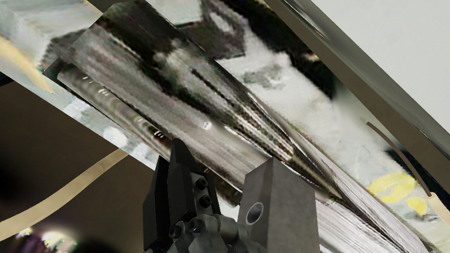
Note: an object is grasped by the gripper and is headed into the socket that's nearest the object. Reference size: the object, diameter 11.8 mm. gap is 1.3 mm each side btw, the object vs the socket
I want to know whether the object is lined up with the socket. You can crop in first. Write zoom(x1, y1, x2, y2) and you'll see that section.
zoom(190, 153, 290, 253)
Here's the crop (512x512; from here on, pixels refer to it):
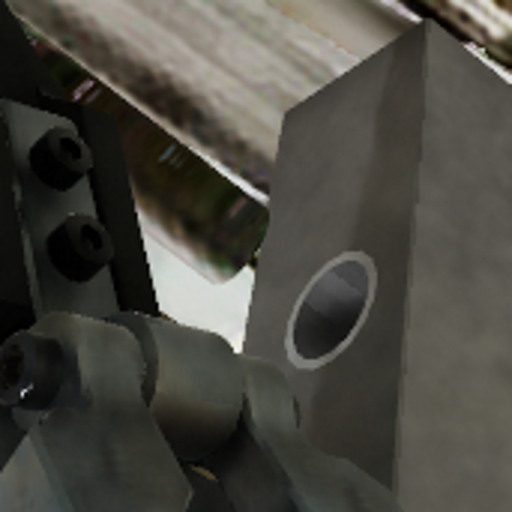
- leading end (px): (238, 244)
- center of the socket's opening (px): (330, 309)
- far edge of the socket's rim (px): (307, 292)
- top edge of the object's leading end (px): (265, 205)
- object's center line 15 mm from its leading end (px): (149, 177)
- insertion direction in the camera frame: [0.75, 0.60, 0.26]
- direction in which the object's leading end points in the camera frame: [0.76, 0.62, 0.20]
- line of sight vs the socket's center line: 59.3°
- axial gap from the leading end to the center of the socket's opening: 18 mm
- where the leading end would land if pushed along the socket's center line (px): (339, 317)

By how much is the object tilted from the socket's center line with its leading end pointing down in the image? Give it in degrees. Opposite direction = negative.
1.3

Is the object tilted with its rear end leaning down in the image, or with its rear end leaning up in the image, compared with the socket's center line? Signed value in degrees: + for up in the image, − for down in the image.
1.3

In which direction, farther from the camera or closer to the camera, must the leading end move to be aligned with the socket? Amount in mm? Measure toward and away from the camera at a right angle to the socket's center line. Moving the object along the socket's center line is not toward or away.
farther, 3 mm
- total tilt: 3.5°
